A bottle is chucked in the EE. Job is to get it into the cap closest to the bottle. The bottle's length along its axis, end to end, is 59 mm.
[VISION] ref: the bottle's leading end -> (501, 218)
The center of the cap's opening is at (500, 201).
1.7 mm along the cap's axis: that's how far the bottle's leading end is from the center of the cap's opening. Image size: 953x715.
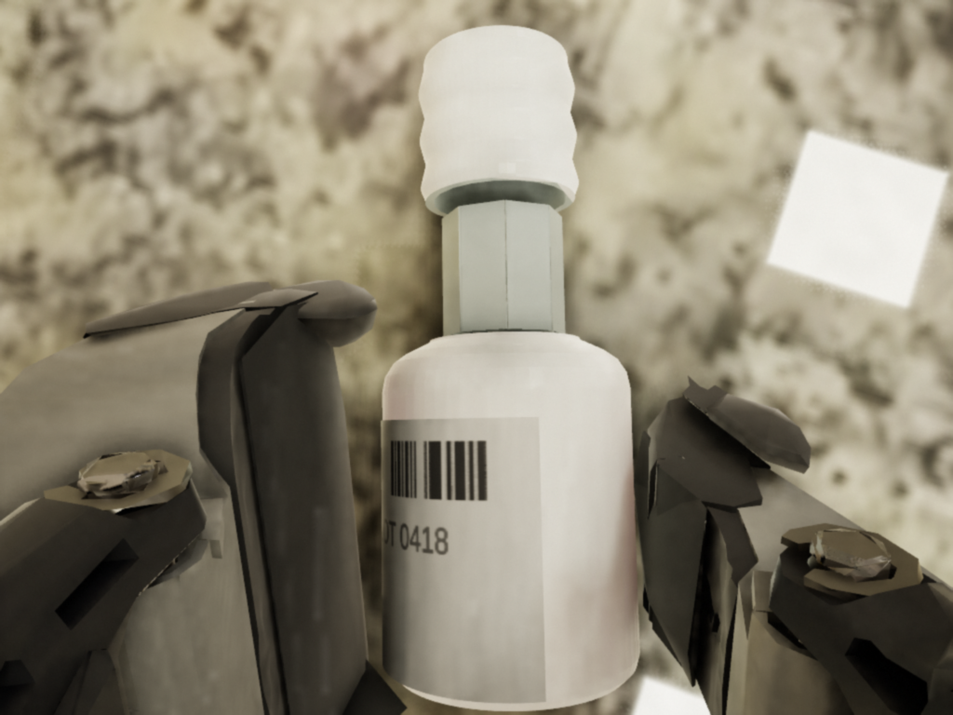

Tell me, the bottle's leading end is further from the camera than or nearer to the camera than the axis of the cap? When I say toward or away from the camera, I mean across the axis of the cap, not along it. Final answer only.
Further
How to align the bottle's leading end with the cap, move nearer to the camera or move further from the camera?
Nearer
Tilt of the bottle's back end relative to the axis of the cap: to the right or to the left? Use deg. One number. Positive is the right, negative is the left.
-1
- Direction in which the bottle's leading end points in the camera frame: [-0.02, -1.00, 0.09]
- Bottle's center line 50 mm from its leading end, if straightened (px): (514, 597)
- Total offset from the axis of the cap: 1.8 mm
